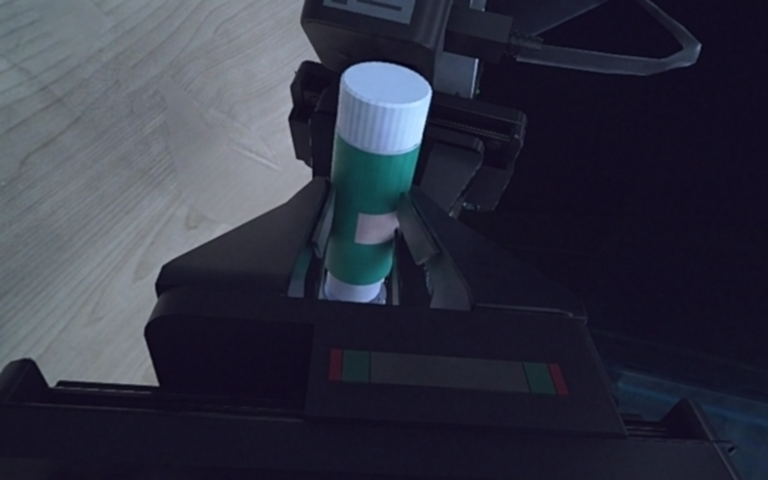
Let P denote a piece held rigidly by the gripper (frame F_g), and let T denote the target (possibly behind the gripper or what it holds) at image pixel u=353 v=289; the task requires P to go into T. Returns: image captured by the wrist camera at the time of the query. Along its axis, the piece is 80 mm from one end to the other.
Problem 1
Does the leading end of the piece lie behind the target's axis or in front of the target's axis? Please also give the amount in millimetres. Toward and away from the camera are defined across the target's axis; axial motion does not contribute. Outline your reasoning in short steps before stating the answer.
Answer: Leading end at (354, 282), target at (353, 289)
Gap along the axis ≈ 1.8 mm
Pushed straight in, it lands at (353, 285)
Its miss has a component of 3.7 px away from the viewer
Scale that way ≈ 2.06 px/mm
Offset = 3.7 / 2.06 = 1.8 mm
Final answer: 1.8 mm behind
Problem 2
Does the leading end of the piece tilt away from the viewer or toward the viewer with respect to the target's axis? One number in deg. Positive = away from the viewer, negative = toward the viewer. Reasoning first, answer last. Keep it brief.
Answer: If it were straight, the piece would be seen about 41° from end-on
It's seen about 40° from end-on
Its back end leans 41 - 40 = 1° toward the viewer, so its leading end points away from the viewer
Final answer: 1
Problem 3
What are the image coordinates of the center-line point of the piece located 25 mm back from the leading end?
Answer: (361, 234)
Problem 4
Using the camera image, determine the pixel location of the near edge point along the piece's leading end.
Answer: (350, 303)
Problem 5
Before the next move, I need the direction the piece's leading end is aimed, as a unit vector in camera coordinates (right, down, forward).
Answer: [-0.15, 0.71, 0.69]
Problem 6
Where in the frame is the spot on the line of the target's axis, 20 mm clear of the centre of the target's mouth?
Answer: (359, 252)
